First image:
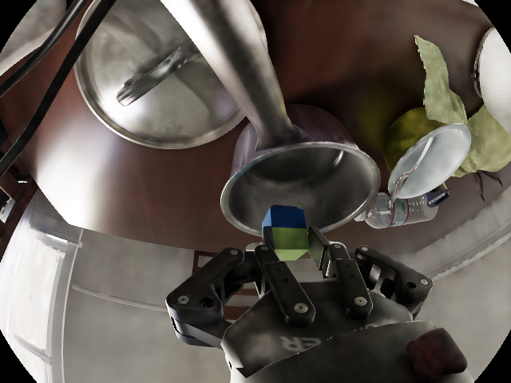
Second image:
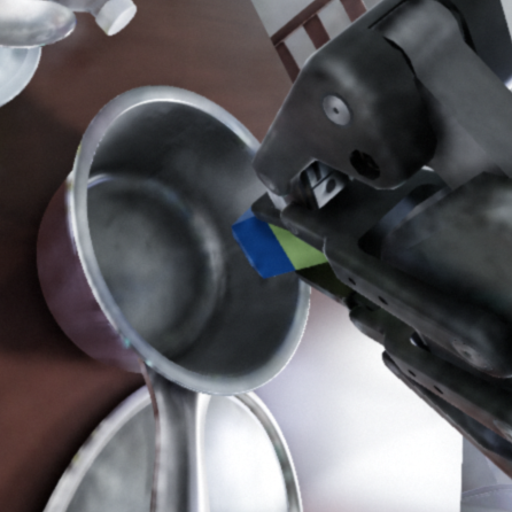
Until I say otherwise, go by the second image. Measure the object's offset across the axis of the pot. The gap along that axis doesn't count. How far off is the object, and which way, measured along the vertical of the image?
13.6 mm toward the bottom

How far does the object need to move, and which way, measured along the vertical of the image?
13.6 mm toward the top

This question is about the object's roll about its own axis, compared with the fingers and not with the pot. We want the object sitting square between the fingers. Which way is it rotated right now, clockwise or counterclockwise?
Right now it's rotated clockwise, by 10°.

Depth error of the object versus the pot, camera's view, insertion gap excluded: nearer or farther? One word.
farther

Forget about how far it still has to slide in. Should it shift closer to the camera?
Yes

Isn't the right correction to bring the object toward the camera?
Yes
